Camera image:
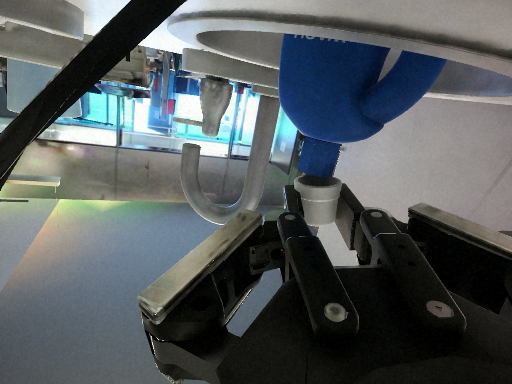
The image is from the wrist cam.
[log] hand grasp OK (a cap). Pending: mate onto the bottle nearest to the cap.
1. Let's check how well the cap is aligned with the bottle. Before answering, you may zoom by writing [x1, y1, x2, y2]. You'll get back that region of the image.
[270, 150, 370, 250]
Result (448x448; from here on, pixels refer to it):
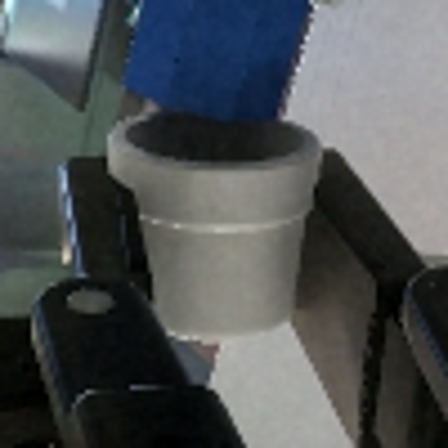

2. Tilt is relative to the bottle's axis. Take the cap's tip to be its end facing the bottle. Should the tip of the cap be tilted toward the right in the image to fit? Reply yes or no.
yes

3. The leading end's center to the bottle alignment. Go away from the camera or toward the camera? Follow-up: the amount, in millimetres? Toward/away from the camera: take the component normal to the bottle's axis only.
Can't tell exactly from this view: somewhere between 6 mm toward and 5 mm away. I'd look again from closer, or from another side.
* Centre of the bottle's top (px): (198,95)
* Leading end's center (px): (213,136)
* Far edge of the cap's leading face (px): (219,108)
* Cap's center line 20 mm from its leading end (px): (206,287)
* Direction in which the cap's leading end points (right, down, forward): [-0.02, -0.95, -0.32]
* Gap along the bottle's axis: 4 mm
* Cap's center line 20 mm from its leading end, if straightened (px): (174,284)
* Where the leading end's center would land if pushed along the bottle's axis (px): (221,107)
